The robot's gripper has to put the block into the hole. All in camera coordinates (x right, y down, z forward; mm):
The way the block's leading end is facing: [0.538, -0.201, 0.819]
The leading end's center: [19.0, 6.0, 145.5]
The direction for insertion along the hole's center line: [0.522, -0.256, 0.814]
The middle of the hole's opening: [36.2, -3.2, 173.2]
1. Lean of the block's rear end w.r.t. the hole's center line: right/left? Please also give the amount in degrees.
left, 1°
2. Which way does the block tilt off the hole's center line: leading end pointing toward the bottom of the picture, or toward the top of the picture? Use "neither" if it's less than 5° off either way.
neither
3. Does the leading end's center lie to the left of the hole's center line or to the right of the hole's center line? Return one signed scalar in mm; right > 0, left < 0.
+0.6
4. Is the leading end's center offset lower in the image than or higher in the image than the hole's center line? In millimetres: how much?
lower, 0.5 mm
